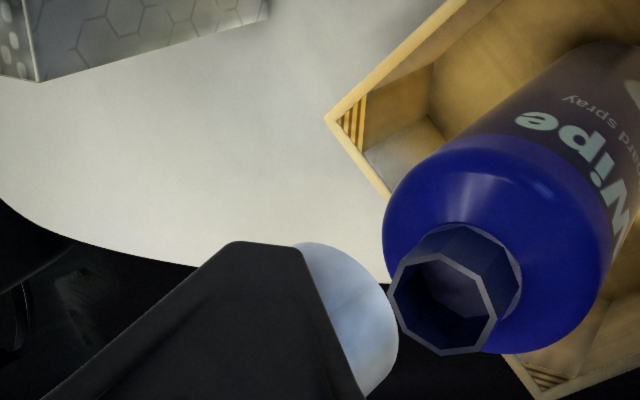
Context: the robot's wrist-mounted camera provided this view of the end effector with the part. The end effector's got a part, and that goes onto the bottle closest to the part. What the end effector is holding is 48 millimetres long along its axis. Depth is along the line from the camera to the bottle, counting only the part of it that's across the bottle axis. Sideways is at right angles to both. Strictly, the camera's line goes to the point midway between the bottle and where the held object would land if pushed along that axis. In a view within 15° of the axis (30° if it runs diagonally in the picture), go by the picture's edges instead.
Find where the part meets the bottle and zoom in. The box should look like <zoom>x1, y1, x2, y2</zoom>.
<zoom>170, 40, 530, 400</zoom>
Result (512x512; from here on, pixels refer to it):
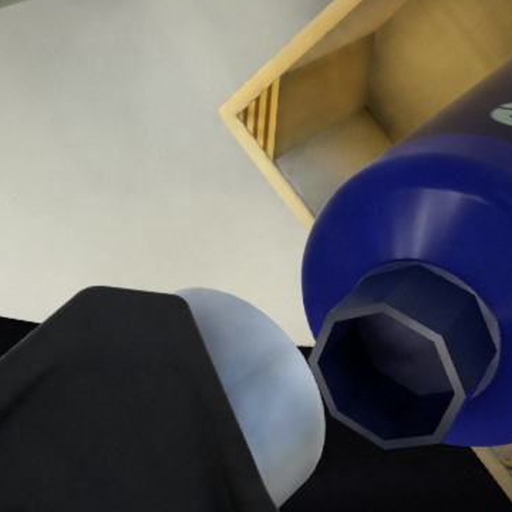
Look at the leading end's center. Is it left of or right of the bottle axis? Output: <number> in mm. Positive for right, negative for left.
-14
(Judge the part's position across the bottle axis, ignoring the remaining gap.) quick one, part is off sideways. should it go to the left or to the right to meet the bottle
to the right
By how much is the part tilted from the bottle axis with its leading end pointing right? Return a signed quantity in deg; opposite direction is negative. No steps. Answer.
3
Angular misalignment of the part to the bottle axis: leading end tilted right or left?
Right
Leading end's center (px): (224, 393)
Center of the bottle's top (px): (383, 377)
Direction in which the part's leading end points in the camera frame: [0.57, -0.31, 0.76]
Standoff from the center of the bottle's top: 24 mm
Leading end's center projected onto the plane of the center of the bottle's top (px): (311, 313)
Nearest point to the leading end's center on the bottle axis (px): (305, 469)
